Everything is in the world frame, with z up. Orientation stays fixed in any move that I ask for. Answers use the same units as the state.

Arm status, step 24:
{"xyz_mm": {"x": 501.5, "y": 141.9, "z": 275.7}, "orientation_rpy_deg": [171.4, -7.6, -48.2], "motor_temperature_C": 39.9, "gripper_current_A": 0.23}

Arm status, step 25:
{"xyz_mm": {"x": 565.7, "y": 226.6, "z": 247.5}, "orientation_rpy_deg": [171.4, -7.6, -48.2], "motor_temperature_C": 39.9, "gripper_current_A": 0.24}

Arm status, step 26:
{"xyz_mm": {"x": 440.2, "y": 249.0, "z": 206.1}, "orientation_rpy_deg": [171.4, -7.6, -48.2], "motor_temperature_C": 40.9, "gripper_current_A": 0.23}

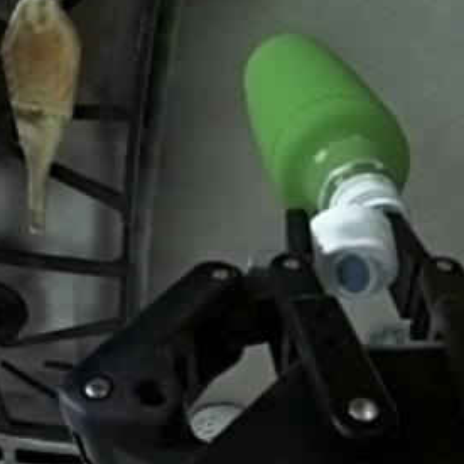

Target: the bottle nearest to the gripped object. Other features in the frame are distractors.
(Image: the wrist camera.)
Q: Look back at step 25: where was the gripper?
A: {"x": 565.7, "y": 226.6, "z": 247.5}
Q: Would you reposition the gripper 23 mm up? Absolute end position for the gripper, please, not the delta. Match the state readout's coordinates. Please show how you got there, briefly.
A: Now at {"x": 440.2, "y": 249.0, "z": 206.1}
Move by {"x": 0.0, "y": 0.0, "z": 23.0}
x: 440.2 + 0.0 = 440.2
y: 249.0 + 0.0 = 249.0
z: 206.1 + 23.0 = 229.1
So: {"x": 440.2, "y": 249.0, "z": 229.1}
